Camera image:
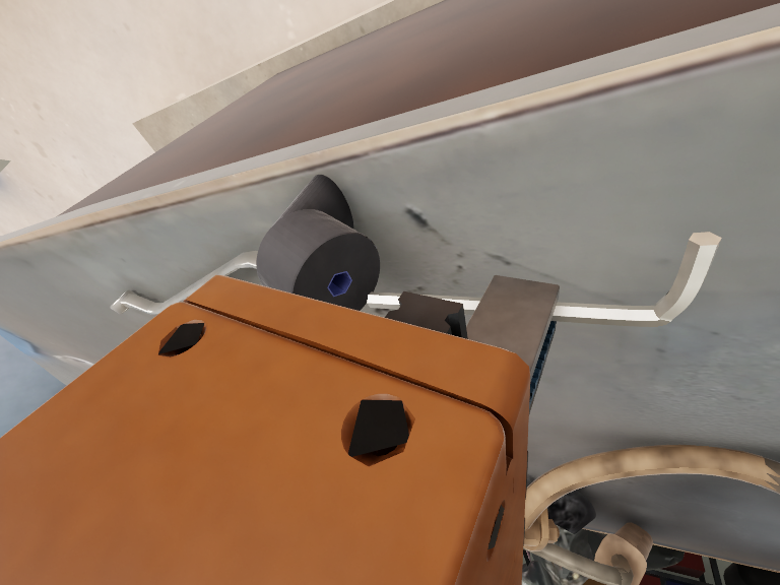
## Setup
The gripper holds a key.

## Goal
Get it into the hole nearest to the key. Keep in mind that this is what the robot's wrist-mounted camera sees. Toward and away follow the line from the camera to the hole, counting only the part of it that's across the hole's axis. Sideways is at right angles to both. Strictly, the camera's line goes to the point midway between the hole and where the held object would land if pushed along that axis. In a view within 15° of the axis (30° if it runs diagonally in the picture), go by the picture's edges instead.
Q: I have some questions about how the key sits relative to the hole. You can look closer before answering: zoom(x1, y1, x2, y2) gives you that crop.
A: zoom(290, 240, 410, 360)
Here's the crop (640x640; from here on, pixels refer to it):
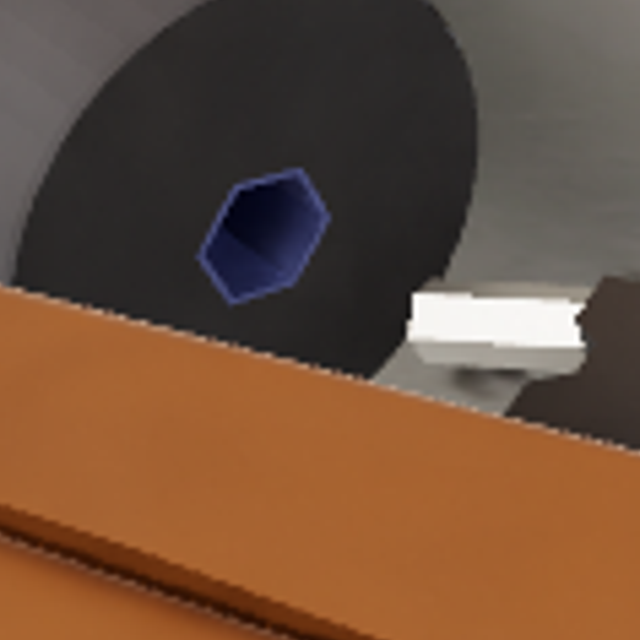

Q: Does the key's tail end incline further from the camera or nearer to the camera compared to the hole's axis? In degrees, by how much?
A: 7° further

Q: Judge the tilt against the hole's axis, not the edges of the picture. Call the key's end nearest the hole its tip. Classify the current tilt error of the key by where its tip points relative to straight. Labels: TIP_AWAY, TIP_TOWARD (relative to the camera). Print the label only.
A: TIP_TOWARD

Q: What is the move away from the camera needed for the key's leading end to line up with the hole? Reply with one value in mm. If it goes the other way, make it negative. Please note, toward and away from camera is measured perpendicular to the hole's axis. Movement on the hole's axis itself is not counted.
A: -8.2

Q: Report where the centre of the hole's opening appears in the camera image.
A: (265, 236)

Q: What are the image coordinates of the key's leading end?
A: (427, 320)

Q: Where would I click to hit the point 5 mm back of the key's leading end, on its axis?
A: (480, 323)

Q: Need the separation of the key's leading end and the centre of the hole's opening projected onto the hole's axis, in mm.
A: 13.2

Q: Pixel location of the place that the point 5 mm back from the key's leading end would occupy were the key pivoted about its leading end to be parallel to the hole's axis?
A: (465, 348)

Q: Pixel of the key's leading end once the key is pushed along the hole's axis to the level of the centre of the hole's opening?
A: (332, 252)
